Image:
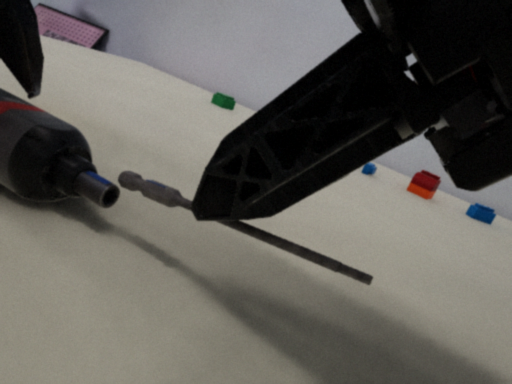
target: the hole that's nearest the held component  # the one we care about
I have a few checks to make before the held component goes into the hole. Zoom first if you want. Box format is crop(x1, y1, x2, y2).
crop(90, 120, 210, 240)
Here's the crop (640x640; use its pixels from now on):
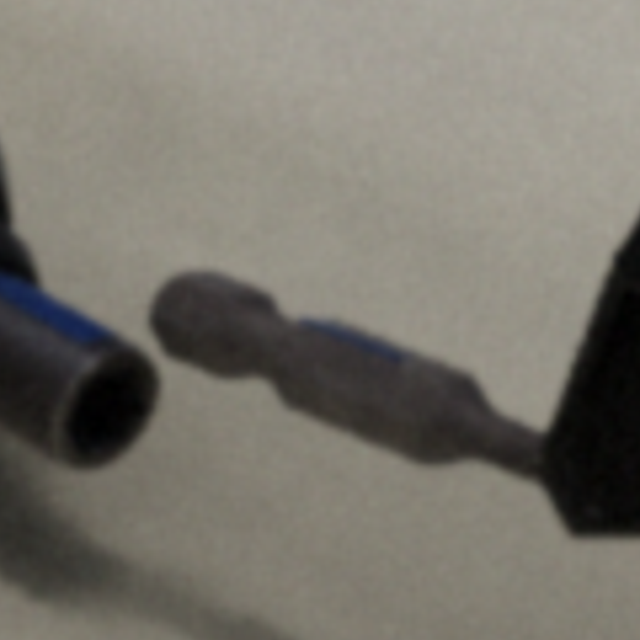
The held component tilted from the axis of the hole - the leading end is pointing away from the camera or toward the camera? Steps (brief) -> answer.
If it were straight, the held component would be seen about 53° from end-on
It's seen about 49° from end-on
Its back end leans 53 - 49 = 4° toward the camera, so its leading end points away from the camera
So: away
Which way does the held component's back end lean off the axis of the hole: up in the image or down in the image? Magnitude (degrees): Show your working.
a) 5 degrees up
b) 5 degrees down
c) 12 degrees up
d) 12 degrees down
Leading end at (177, 307)
20 mm back along its center line: (388, 395)
If it were straight, that would be at (384, 422)
The difference has a component of 25.0 px up in the image
At about 14.28 px/mm, that's 25.0 / 14.28 = 1.8 mm
Its back end leans asin(1.8 / 20) = 5° that way, so its leading end points down in the image
So: a
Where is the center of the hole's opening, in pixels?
(108, 411)
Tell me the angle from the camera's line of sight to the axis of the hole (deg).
53 degrees
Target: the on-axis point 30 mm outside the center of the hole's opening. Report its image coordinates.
(420, 594)
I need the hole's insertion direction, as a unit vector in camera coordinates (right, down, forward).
[-0.85, -0.42, 0.31]
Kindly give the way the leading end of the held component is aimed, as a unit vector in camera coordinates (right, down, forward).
[-0.88, -0.32, 0.36]
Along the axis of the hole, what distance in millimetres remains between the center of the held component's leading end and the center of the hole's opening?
1.6 mm
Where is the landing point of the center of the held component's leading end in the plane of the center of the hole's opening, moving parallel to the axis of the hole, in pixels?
(161, 298)
